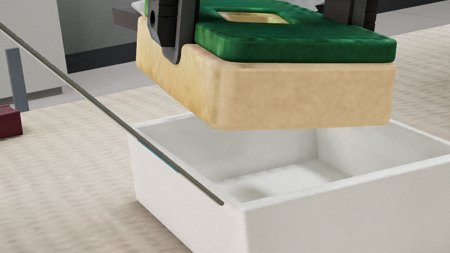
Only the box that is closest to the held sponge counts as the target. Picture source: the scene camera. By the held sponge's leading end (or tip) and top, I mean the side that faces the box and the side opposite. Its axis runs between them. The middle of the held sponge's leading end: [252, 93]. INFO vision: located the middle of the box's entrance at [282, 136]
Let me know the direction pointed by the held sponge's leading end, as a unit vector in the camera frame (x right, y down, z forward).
[-0.07, 0.97, 0.24]
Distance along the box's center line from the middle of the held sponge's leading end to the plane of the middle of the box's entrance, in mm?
20 mm
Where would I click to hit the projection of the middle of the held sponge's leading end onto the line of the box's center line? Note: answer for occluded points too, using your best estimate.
[277, 88]
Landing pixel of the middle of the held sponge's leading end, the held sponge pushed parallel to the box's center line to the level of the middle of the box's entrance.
[257, 142]
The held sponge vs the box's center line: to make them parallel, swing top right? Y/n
No
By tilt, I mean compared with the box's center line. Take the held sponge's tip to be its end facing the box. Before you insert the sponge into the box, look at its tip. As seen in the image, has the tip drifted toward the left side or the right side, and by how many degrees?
The left side, 10 degrees
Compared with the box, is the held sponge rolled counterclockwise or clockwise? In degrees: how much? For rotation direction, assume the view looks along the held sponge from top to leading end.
Clockwise, 1°
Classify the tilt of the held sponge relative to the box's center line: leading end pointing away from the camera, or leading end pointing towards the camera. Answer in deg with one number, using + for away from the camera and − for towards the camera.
-1
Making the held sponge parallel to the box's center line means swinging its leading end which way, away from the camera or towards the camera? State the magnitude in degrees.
Away, 1°
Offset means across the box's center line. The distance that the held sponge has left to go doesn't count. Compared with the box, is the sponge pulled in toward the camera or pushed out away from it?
Pulled in
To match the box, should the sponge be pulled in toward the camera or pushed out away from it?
Pushed out
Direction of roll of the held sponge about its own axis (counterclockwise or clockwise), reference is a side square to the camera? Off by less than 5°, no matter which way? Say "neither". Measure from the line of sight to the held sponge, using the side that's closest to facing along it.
Counterclockwise
